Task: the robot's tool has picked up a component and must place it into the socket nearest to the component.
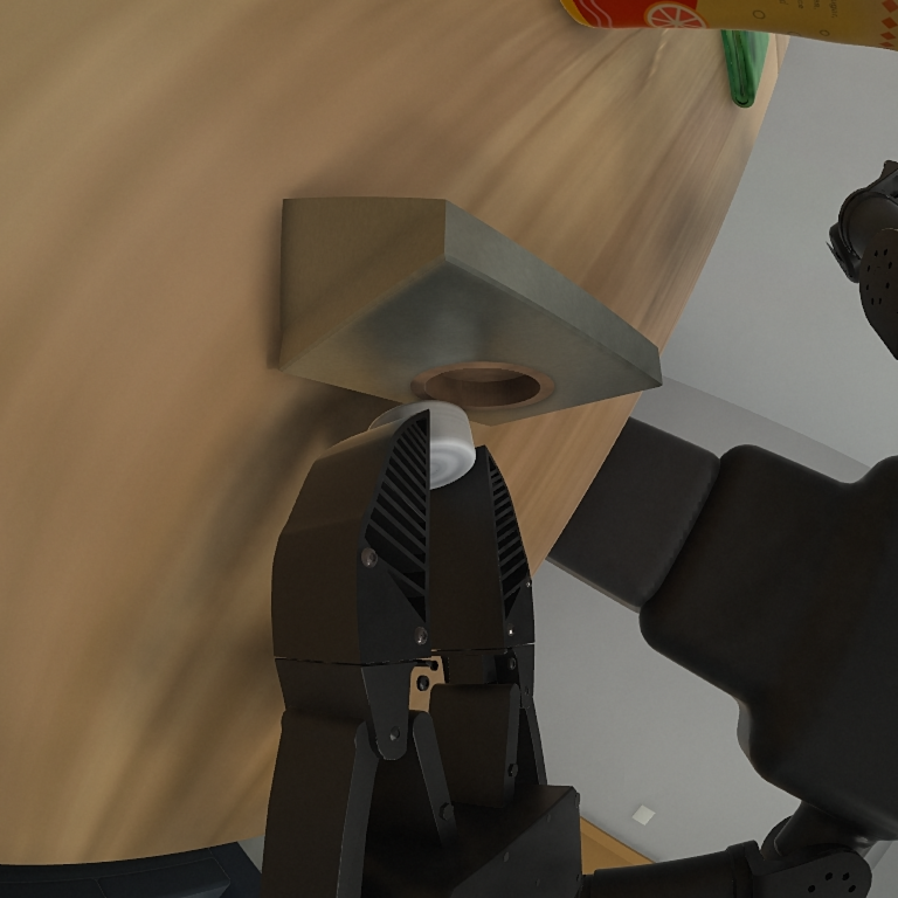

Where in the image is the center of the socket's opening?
(482, 389)
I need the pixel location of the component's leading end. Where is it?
(417, 430)
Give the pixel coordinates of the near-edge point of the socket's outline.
(487, 367)
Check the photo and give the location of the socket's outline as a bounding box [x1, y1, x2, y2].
[424, 367, 540, 406]
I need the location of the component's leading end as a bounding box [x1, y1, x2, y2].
[366, 399, 467, 457]
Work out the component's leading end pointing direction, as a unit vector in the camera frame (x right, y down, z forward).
[-0.22, -0.85, 0.48]
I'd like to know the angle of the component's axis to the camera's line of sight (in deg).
58
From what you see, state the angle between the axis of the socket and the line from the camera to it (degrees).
71
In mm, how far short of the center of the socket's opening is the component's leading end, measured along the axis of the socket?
8.3 mm
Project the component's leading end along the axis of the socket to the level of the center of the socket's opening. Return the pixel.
(418, 404)
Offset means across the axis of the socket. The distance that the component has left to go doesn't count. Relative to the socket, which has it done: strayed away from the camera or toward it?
away
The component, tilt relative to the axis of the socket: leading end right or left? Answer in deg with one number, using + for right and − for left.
-13
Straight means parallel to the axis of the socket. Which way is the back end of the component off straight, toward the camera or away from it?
Toward the camera, by 18°.
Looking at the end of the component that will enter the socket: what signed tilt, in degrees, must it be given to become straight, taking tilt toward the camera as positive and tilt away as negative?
18°
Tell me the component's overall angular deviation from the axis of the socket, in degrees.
22
